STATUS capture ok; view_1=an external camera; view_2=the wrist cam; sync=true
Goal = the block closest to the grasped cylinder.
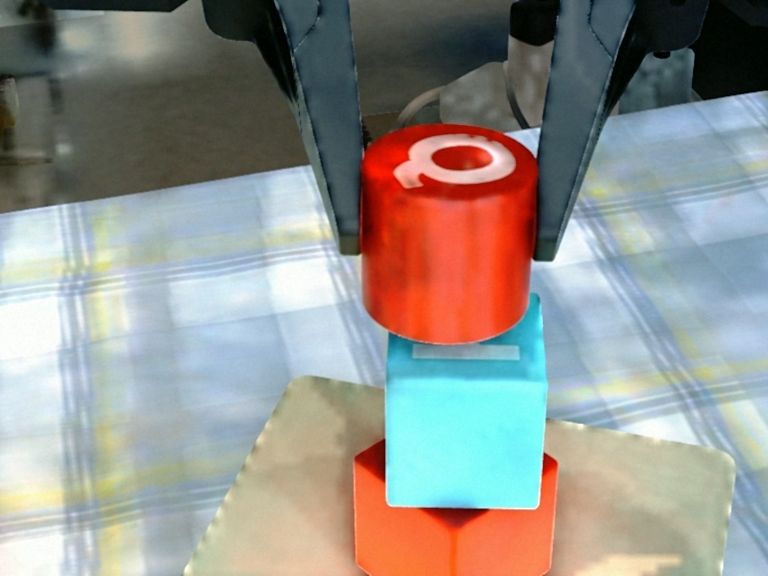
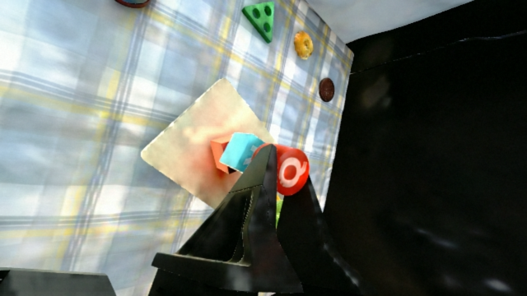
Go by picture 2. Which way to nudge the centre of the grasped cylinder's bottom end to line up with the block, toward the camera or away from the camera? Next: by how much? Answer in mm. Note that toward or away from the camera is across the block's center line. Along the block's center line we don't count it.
4.0 mm toward
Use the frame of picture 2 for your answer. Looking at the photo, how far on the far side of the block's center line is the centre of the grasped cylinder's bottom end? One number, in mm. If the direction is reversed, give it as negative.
+4.0
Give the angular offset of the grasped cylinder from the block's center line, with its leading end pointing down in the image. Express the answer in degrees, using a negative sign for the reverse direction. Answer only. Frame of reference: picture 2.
-3
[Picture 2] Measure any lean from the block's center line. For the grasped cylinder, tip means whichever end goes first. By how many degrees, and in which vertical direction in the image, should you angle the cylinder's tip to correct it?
3° down
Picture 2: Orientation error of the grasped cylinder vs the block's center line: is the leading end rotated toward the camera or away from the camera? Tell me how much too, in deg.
2° away
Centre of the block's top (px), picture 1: (465, 334)
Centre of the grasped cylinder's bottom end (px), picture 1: (444, 299)
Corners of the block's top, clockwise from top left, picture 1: (389, 288), (540, 290), (549, 385), (384, 383)
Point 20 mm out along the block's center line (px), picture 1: (468, 244)
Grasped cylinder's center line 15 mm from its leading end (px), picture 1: (447, 227)
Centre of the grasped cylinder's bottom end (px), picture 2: (267, 162)
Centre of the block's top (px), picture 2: (257, 158)
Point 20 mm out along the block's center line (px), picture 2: (273, 163)
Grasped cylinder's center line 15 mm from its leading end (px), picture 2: (279, 167)
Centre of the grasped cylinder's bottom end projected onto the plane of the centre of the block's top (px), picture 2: (261, 160)
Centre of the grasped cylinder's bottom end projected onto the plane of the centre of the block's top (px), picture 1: (444, 335)
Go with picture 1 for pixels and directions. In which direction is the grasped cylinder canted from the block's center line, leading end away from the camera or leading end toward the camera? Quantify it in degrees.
3° toward
